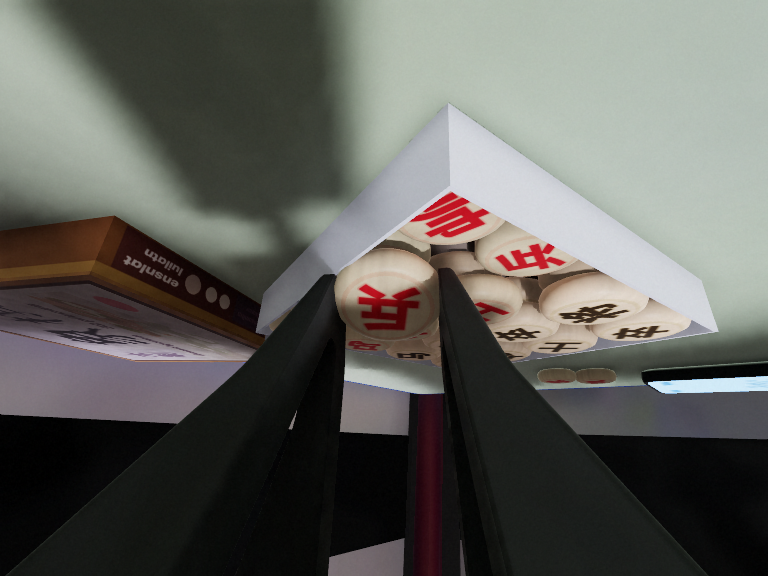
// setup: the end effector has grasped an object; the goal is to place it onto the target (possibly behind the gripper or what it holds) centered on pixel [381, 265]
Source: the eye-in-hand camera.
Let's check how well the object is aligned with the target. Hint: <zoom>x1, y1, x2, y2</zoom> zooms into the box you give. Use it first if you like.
<zoom>270, 130, 480, 340</zoom>
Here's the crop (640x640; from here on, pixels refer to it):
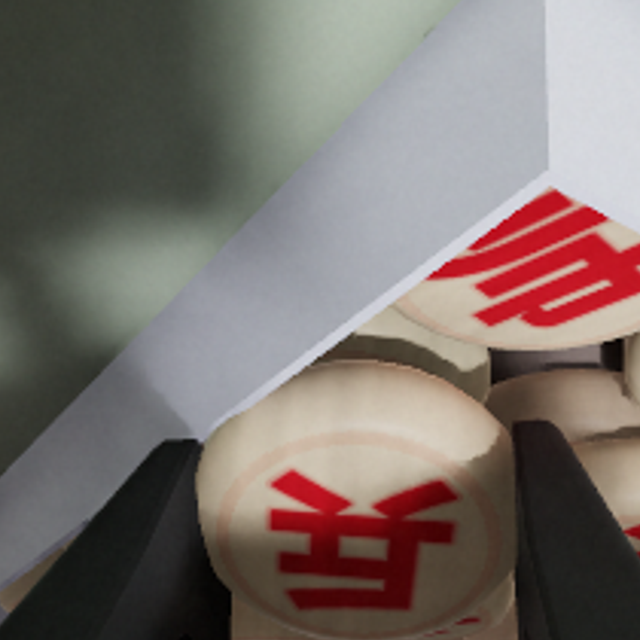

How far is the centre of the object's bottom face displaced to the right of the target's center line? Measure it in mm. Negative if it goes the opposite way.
2.3

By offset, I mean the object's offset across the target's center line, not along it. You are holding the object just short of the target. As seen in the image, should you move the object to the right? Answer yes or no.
No

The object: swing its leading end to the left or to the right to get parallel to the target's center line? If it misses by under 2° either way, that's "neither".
neither

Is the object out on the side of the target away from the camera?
No

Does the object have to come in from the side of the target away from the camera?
No

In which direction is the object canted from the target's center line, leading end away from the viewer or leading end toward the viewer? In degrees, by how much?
Away, 27°

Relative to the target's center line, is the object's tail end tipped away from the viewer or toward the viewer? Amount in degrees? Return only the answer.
Toward, 27°
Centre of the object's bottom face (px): (362, 478)
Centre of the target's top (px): (339, 413)
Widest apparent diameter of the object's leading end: 305 px
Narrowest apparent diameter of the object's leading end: 232 px
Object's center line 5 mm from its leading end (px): (359, 519)
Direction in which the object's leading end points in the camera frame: [0.06, -0.65, 0.76]
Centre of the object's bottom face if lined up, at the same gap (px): (334, 497)
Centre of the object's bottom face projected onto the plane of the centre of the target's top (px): (367, 391)
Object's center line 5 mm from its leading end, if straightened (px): (359, 535)
